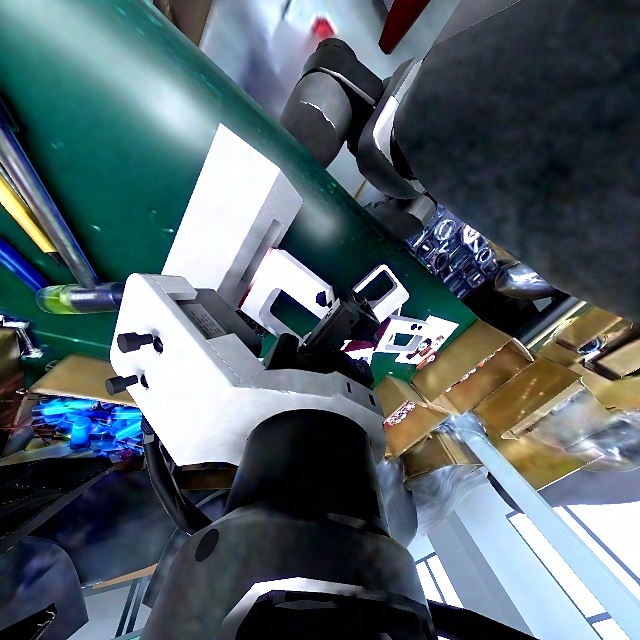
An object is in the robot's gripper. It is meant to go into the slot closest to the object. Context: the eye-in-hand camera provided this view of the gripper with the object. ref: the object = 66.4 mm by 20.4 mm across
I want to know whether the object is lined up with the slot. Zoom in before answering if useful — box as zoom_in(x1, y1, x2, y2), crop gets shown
zoom_in(200, 190, 390, 380)
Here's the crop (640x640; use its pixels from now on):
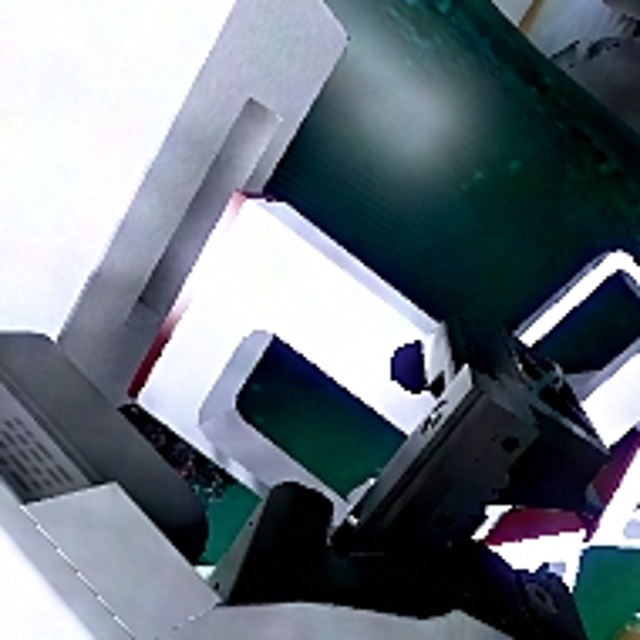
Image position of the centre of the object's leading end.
(196, 296)
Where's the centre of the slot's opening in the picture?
(202, 222)
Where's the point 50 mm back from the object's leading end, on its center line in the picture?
(339, 409)
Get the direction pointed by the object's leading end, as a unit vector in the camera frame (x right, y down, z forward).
[-0.78, -0.62, 0.01]
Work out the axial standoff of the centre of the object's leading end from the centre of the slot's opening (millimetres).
10.2 mm
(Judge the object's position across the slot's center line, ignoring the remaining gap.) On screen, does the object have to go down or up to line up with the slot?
Up
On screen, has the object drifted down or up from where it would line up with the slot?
Down
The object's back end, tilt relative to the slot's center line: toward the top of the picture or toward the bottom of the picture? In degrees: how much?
Down, 1.0 degrees
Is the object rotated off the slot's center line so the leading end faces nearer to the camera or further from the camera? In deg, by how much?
Further, 0.7 degrees
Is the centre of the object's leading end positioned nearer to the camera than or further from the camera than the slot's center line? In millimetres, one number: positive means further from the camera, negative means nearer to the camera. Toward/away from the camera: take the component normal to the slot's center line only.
1.2
